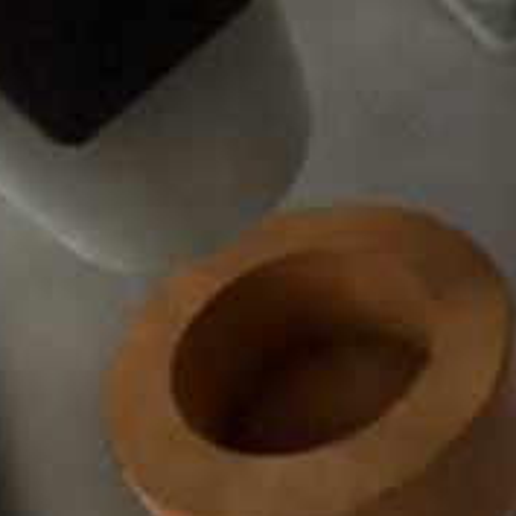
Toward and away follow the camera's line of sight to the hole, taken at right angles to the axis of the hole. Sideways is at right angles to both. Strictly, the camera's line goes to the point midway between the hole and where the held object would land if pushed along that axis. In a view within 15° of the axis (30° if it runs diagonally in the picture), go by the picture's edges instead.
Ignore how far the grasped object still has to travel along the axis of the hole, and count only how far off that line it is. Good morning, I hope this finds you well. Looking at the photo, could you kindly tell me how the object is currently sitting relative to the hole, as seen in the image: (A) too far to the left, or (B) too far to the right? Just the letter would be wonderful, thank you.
A

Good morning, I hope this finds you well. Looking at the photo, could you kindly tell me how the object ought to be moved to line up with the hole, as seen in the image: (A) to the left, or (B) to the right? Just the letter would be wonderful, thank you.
B

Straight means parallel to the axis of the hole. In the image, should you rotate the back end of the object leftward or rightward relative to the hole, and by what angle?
Rightward, 7°

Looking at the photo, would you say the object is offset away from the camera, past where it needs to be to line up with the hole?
Yes

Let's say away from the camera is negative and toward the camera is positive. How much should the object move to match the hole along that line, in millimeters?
+5 mm

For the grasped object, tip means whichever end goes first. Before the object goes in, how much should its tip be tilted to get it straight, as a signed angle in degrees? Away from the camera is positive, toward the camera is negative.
-13°

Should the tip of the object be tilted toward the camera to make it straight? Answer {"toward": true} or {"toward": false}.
{"toward": true}
